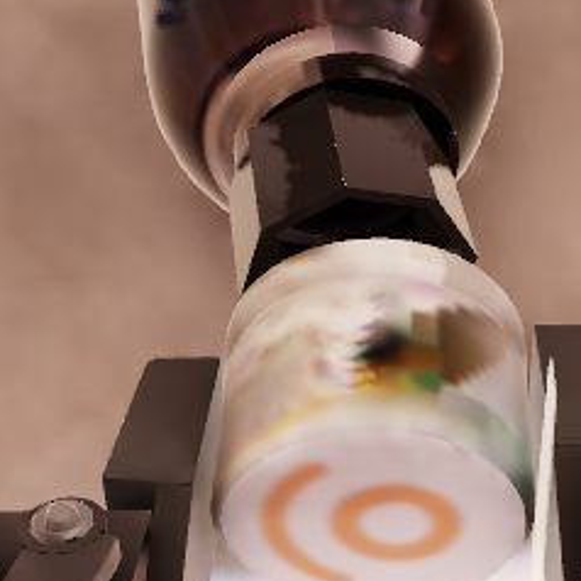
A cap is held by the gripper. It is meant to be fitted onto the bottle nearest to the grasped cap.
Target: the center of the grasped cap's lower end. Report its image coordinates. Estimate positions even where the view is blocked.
(378, 351)
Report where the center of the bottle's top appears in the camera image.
(359, 278)
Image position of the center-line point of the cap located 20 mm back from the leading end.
(374, 514)
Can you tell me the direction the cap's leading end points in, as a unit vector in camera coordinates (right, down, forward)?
[-0.03, -0.69, 0.73]
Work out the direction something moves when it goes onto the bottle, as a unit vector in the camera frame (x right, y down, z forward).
[-0.20, -0.67, 0.71]
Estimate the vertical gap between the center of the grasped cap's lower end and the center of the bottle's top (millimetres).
11.4 mm
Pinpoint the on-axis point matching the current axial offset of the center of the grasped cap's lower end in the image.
(375, 354)
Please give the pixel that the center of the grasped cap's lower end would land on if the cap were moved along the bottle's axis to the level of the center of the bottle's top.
(362, 275)
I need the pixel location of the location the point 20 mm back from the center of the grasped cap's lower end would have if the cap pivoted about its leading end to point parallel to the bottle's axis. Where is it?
(411, 510)
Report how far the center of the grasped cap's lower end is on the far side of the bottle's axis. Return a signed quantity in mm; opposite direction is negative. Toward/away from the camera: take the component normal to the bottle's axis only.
-0.3
